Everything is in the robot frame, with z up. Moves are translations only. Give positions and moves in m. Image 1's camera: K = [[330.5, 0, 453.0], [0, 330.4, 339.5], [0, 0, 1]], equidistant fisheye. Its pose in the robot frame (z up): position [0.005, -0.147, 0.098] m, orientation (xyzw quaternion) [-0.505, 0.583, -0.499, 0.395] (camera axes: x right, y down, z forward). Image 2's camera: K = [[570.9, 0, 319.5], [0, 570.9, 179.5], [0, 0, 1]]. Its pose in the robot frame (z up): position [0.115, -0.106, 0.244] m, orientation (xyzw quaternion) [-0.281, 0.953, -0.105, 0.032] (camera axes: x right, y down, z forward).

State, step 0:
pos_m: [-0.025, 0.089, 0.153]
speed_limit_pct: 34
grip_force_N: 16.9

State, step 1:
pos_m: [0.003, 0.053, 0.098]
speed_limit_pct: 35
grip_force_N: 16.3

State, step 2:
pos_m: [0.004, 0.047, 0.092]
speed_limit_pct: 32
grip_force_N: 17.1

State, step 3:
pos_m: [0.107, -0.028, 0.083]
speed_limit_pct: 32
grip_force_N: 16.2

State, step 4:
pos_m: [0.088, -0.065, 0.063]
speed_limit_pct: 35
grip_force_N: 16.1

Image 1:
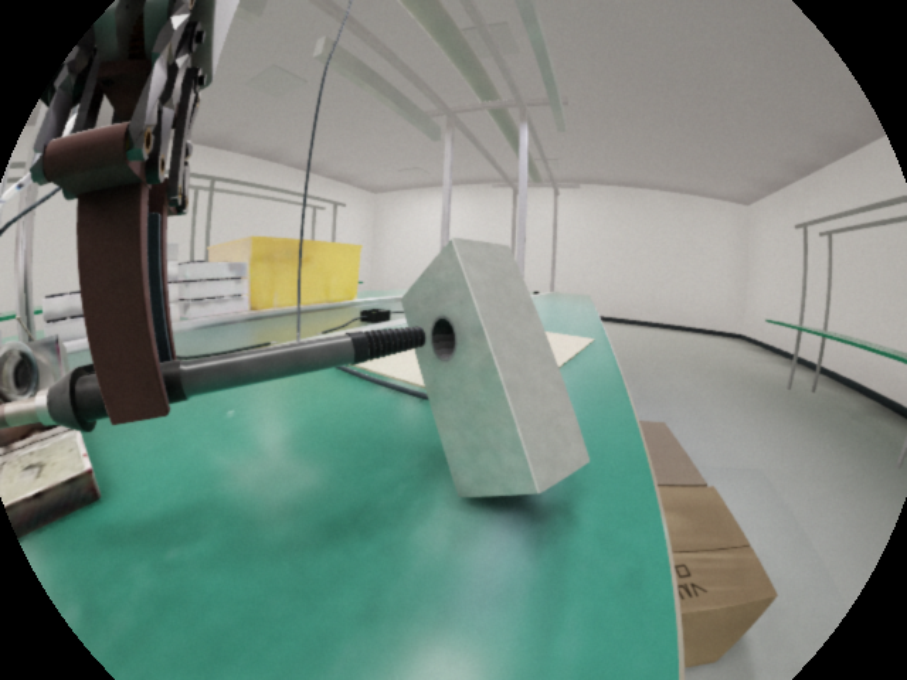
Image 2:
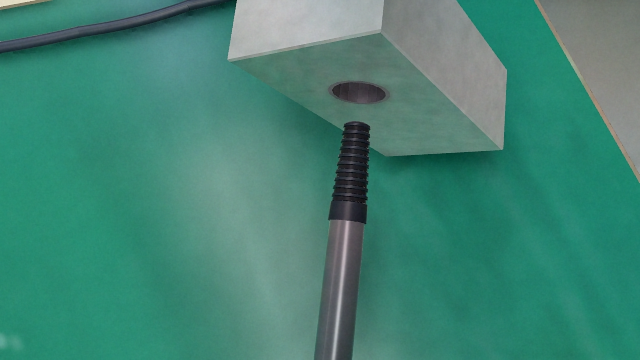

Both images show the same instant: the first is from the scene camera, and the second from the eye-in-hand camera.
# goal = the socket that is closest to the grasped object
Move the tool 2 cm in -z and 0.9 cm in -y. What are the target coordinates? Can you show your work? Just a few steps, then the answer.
Now at [0.088, -0.065, 0.063]
Move by [0.000, -0.009, -0.020]
x: 0.088 + 0.000 = 0.088
y: -0.065 - 0.009 = -0.074
z: 0.063 - 0.020 = 0.043
=> [0.088, -0.074, 0.043]
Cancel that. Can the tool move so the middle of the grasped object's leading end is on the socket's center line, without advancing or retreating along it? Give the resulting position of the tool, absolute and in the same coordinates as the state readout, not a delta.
[0.088, -0.065, 0.061]
